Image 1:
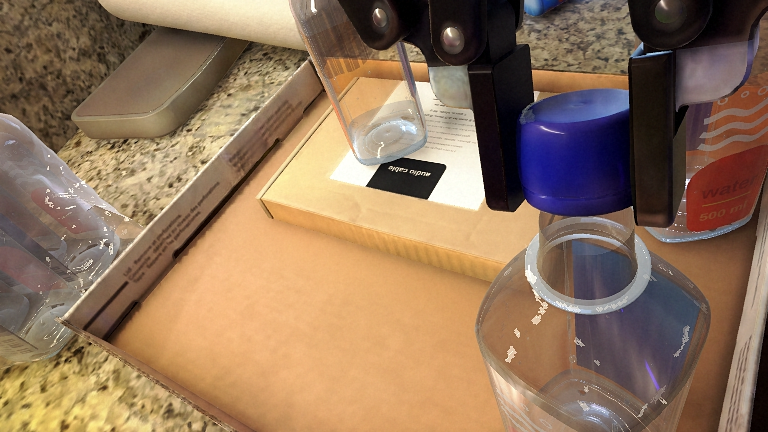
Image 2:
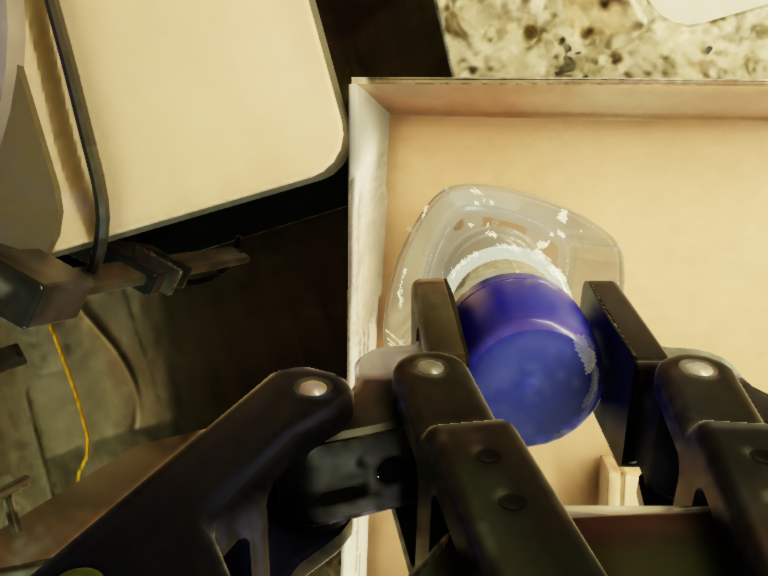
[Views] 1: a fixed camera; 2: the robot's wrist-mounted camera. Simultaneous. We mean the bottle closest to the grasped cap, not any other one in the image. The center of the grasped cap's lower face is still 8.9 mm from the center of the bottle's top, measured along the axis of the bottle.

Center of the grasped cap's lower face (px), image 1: (585, 190)
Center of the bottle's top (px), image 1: (585, 218)
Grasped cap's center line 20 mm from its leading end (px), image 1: (579, 111)
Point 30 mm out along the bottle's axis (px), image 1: (584, 129)
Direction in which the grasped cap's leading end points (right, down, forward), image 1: [0.23, 0.88, 0.41]
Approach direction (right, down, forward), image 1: [0.28, 0.65, 0.71]
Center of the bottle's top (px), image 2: (507, 322)
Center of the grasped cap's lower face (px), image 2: (510, 335)
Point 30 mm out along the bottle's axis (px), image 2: (512, 339)
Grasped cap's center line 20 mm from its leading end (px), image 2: (529, 383)
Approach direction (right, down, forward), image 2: [0.12, -0.07, 0.99]
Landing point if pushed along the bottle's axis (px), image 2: (508, 330)
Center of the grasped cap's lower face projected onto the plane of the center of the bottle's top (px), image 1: (585, 213)
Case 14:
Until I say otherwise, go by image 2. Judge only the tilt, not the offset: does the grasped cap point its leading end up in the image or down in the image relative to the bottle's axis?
Up
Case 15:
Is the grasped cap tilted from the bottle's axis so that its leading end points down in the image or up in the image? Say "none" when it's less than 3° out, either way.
Up
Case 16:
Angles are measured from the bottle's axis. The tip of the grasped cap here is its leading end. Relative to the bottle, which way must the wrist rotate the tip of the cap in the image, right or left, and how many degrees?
Right, 9 degrees
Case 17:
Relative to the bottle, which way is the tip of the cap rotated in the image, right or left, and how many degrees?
Left, 9 degrees
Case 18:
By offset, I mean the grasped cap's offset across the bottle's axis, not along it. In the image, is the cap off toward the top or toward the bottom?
Bottom
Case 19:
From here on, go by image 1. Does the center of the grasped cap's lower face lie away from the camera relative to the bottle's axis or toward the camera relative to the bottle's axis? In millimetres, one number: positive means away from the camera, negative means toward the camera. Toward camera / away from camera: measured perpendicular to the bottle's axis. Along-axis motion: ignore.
2
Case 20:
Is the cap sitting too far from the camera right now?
Yes
